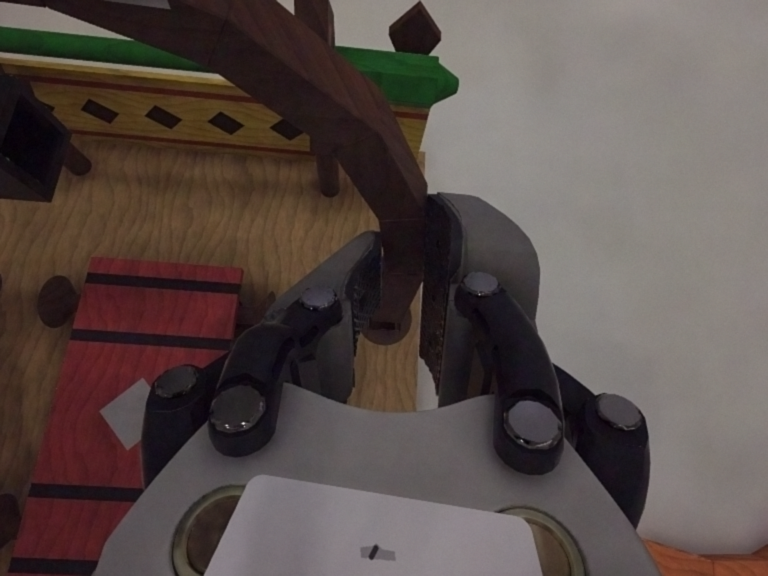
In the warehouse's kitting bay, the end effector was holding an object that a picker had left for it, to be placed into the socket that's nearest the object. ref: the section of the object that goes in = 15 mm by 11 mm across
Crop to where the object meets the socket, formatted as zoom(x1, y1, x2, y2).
zoom(340, 260, 440, 360)
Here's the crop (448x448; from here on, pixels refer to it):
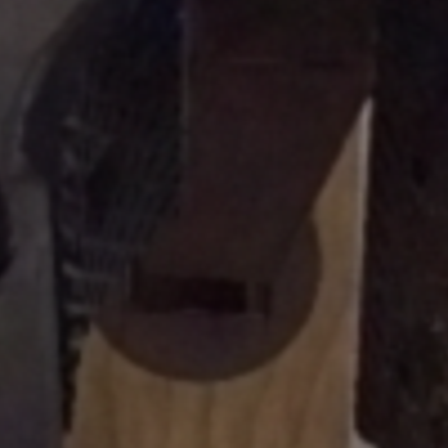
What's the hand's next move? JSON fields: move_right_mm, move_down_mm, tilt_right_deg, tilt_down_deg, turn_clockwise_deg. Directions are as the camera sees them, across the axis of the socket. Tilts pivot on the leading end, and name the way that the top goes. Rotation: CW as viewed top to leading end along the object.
{"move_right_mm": -0.6, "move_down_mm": 1.4, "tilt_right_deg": -1, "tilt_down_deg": 4, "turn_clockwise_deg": 0}
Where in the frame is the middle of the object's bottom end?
[207, 240]
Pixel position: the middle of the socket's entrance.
[198, 259]
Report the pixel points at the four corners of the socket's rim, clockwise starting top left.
[132, 202], [271, 213], [265, 317], [124, 306]
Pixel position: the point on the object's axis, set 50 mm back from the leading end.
[266, 73]
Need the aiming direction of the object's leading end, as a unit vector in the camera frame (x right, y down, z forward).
[-0.10, 0.35, 0.93]
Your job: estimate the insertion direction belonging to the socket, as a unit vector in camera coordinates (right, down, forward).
[-0.07, 0.28, 0.96]
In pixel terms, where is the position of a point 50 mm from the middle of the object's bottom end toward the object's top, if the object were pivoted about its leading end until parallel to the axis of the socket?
[252, 113]
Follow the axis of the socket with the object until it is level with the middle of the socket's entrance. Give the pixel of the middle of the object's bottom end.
[204, 247]
